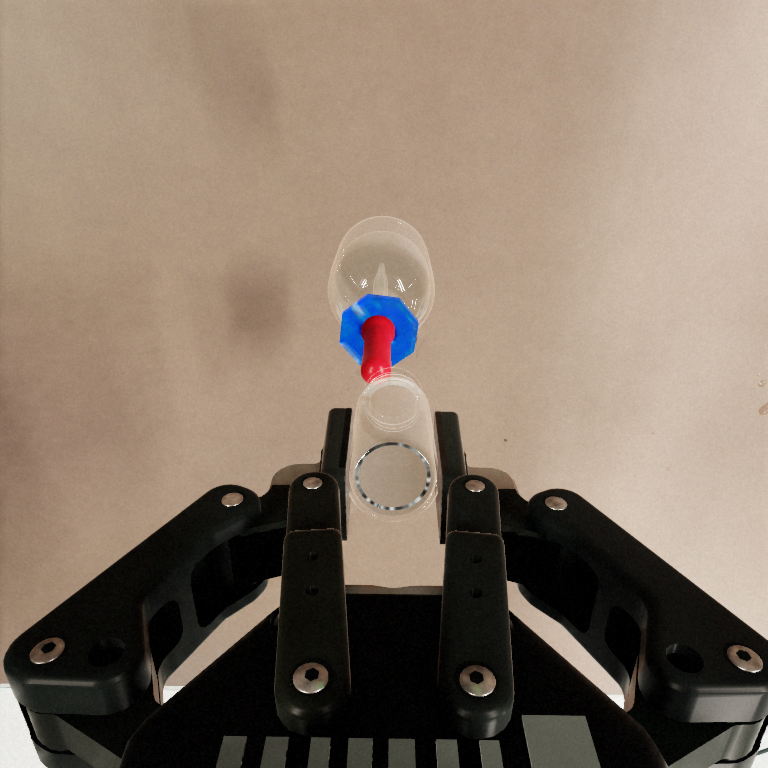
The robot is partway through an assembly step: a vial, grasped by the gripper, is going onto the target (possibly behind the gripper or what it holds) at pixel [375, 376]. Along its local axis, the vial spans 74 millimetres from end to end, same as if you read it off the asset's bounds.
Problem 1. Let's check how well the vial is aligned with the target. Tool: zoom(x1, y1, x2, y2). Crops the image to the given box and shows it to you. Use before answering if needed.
zoom(320, 330, 450, 460)
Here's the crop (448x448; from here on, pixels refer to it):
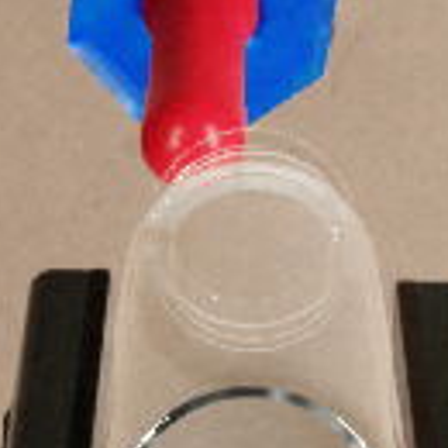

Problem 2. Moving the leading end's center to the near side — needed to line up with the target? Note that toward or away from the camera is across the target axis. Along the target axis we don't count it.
Yes

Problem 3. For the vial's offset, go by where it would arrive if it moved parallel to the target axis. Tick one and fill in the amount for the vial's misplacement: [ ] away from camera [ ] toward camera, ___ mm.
Away from camera, 1.6 mm

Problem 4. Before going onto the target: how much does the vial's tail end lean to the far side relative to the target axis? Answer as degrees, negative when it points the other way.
-12

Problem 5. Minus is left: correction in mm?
-7.1 mm

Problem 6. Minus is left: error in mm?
7.1 mm

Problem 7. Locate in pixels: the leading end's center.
(251, 224)

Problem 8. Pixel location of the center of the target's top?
(191, 161)

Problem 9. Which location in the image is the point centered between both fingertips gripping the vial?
(252, 365)

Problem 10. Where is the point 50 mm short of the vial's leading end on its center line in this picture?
(251, 404)

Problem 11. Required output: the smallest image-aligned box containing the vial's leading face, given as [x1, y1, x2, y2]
[148, 126, 353, 320]

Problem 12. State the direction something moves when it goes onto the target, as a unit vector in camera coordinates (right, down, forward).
[0.02, -0.51, 0.86]

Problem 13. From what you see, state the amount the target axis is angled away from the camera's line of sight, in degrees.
30°

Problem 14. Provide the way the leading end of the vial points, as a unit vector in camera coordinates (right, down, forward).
[0.01, -0.31, 0.95]

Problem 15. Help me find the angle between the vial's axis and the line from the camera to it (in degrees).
19°

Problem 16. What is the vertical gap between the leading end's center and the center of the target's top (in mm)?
11.1 mm

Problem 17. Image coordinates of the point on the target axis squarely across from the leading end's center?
(188, 210)

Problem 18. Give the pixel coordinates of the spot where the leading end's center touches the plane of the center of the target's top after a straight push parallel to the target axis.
(251, 175)
